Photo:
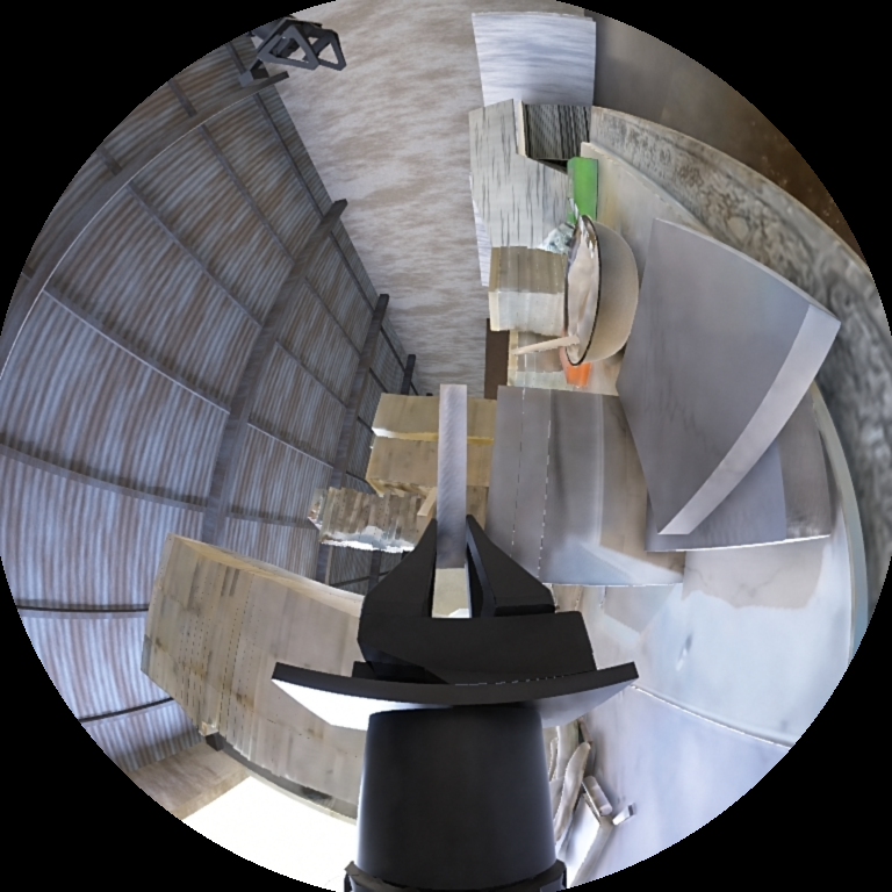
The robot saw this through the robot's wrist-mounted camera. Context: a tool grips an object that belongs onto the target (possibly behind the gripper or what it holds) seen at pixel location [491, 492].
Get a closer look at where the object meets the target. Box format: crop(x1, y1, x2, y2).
crop(270, 300, 670, 700)
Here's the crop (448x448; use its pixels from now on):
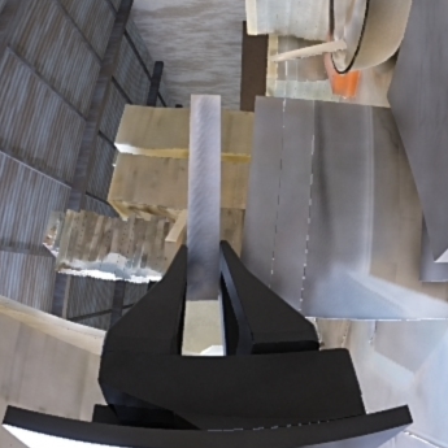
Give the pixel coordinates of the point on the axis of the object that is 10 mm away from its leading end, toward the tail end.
(196, 204)
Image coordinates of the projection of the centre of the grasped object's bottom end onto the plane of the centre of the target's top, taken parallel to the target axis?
(248, 208)
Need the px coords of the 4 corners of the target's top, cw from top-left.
(255, 94), (255, 161), (240, 297), (232, 312)
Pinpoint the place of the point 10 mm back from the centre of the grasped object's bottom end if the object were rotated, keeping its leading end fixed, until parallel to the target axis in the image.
(196, 203)
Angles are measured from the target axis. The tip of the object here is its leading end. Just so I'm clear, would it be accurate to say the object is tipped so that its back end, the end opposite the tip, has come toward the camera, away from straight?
Yes
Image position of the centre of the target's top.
(247, 215)
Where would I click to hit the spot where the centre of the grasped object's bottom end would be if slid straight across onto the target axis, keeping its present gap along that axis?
(212, 212)
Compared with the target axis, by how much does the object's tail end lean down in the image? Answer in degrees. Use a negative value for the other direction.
5
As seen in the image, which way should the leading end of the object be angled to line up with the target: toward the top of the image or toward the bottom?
bottom
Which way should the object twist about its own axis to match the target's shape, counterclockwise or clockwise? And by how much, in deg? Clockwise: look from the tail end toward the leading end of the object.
counterclockwise, 3°
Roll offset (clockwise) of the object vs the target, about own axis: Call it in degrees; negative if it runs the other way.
3
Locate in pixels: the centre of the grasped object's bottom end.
(213, 204)
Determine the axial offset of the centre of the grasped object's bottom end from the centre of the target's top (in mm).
21.4 mm
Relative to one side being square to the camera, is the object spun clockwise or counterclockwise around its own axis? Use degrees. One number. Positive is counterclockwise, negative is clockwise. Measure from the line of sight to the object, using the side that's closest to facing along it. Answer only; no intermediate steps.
7
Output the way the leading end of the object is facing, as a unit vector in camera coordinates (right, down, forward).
[1.00, 0.03, 0.02]
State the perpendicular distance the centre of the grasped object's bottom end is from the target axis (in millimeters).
4.7 mm
